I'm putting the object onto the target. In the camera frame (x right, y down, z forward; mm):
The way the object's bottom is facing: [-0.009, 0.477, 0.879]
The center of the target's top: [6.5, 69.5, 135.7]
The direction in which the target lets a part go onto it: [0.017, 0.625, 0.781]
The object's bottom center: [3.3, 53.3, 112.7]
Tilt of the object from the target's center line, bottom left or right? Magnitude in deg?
1.5° left
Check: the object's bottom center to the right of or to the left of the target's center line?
left
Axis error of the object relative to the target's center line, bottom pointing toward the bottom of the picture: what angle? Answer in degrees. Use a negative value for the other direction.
-10.2
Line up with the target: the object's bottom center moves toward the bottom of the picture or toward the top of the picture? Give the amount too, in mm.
1.7 mm up
